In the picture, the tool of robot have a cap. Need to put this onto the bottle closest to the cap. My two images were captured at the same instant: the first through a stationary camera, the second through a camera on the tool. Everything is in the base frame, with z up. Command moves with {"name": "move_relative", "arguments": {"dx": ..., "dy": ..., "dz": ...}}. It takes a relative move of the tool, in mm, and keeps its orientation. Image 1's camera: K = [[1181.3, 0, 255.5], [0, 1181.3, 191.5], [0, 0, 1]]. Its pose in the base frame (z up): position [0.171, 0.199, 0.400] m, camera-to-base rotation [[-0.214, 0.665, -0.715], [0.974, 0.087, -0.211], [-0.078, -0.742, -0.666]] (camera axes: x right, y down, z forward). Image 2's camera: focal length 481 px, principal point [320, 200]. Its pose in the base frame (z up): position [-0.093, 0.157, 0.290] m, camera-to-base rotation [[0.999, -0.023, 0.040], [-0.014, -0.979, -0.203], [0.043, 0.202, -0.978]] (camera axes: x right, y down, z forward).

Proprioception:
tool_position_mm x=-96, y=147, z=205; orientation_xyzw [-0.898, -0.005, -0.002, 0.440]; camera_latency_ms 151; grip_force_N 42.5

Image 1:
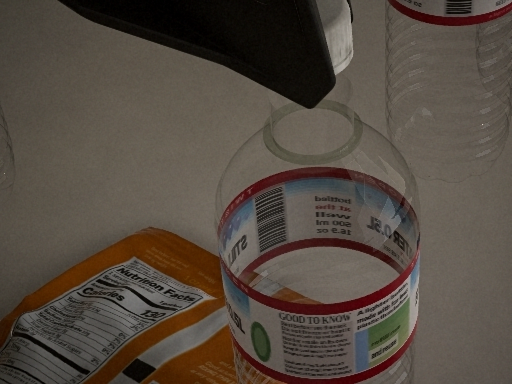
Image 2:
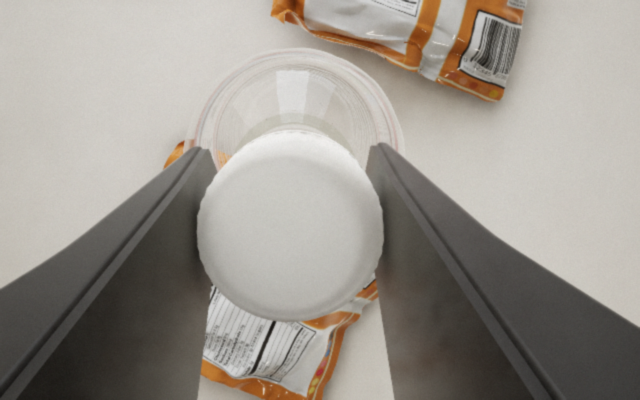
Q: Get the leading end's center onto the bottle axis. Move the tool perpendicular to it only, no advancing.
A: {"name": "move_relative", "arguments": {"dx": 0, "dy": 2, "dz": 0}}
